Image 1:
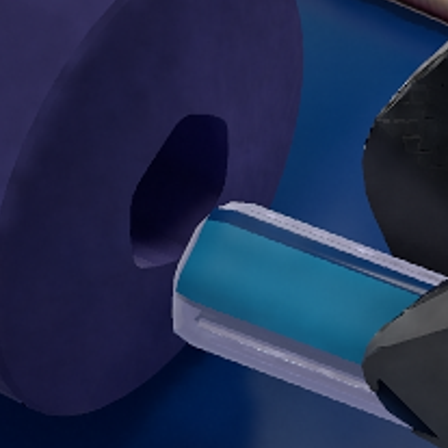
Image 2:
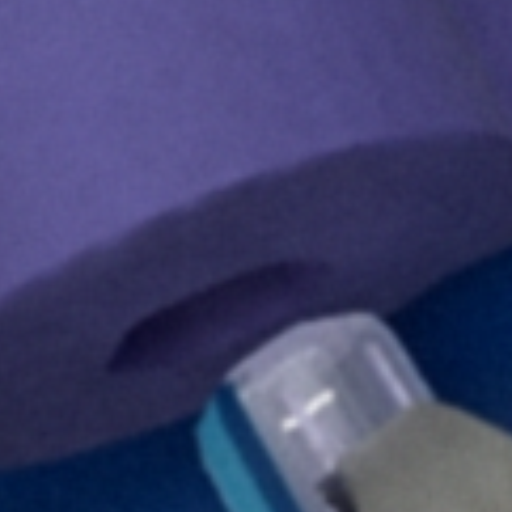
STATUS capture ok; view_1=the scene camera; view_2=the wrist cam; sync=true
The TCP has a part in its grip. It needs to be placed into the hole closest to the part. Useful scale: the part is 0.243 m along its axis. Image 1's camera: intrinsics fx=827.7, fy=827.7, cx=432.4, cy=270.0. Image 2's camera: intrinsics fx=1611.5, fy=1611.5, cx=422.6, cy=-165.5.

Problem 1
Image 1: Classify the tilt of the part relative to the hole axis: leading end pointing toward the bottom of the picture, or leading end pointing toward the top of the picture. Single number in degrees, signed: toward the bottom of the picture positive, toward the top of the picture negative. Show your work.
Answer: Leading end at (193, 261)
20 mm back along its center line: (318, 309)
If it were straight, that would be at (311, 317)
The difference has a component of 9.7 px toward the top of the picture
At about 6.84 px/mm, that's 9.7 / 6.84 = 1.4 mm
Its tail end leans asin(1.4 / 20) = 4° that way, so its leading end points toward the bottom of the picture
Answer: 4
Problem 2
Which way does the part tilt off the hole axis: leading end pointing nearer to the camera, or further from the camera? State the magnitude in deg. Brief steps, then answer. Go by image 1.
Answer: If it were straight, the part would be seen about 66° from end-on
It's seen about 74° from end-on
Its tail end leans 74 - 66 = 8° further from the camera, so its leading end points nearer to the camera
Answer: Nearer, 8°
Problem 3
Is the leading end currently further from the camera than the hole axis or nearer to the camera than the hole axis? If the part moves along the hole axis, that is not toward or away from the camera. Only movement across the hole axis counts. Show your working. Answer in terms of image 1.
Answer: Image 1: leading end at (193, 261), hole at (182, 191)
Image 2: leading end at (276, 356), hole at (221, 317)
Let g be the gap along the axis, d the offset away from image 1's camera, and s the offset downward in image 1
s ≈ 8.7 mm
In image 1 it looks 5.5 mm out along the axis: 0.9 g + 0.44 d - 0.02 s = 5.5
In image 2 it looks 3.8 mm across the axis (right is positive): 0.99 d - 0.17 s = 3.8
Solving: g = 3.7 mm, d = 5.3 mm
Answer: Further
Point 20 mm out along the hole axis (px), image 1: (305, 247)
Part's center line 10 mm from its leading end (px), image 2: (324, 438)
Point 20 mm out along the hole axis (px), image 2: (295, 509)
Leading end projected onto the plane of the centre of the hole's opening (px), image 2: (263, 324)
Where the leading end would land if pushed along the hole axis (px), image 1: (171, 251)
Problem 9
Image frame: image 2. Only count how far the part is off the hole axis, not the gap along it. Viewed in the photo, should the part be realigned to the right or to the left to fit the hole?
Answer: Left
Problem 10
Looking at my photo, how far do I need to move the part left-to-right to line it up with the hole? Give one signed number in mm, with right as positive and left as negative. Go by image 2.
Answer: -3.7 mm
